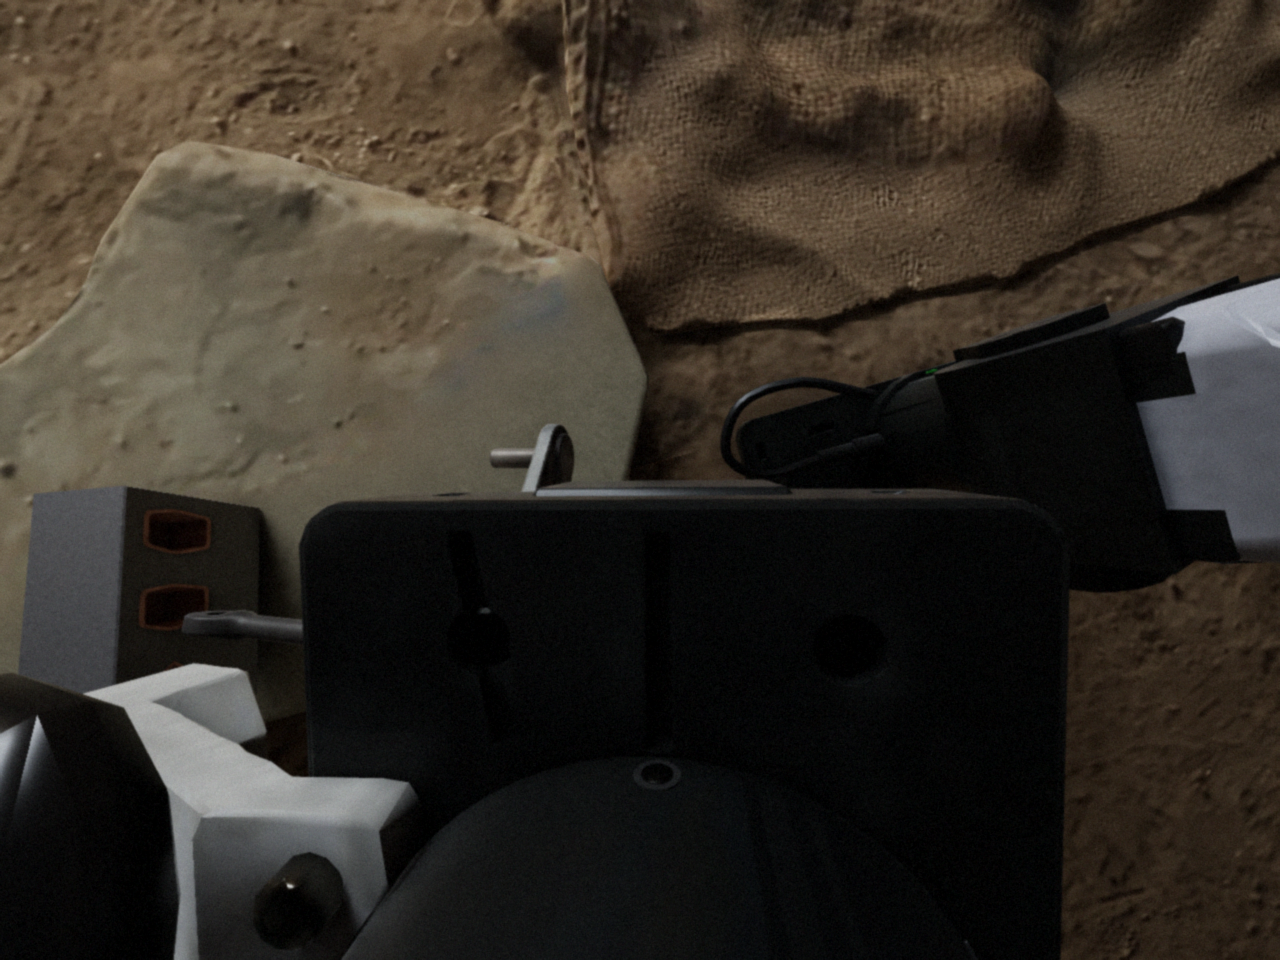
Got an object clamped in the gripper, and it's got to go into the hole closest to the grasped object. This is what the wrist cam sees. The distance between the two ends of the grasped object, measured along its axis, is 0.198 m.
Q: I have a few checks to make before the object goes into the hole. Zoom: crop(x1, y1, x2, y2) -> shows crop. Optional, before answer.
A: crop(50, 460, 360, 770)
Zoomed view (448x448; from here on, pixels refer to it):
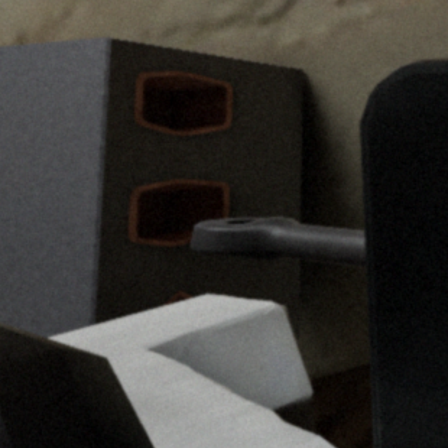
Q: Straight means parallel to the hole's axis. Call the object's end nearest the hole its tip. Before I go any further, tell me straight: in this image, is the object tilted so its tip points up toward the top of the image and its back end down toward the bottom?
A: Yes
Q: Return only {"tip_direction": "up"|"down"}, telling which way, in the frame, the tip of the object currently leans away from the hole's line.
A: {"tip_direction": "up"}
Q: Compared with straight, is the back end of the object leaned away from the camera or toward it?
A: Toward the camera
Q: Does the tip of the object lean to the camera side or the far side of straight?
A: It leans to the far side, by 13°.
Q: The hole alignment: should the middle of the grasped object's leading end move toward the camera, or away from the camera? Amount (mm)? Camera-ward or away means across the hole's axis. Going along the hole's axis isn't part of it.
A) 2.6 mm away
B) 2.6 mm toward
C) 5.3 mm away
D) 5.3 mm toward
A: C
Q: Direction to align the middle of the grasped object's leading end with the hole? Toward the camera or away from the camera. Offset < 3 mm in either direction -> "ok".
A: away
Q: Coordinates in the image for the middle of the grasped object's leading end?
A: (212, 232)
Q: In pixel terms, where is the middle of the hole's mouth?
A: (183, 211)
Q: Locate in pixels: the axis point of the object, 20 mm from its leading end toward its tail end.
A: (287, 237)
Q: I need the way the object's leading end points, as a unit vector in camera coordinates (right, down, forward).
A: [-0.99, -0.01, 0.17]
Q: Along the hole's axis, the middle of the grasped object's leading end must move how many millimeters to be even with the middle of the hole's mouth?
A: 10.6 mm
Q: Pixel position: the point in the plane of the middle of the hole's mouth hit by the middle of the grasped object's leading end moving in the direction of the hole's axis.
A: (162, 237)
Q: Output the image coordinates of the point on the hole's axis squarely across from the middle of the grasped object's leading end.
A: (231, 206)
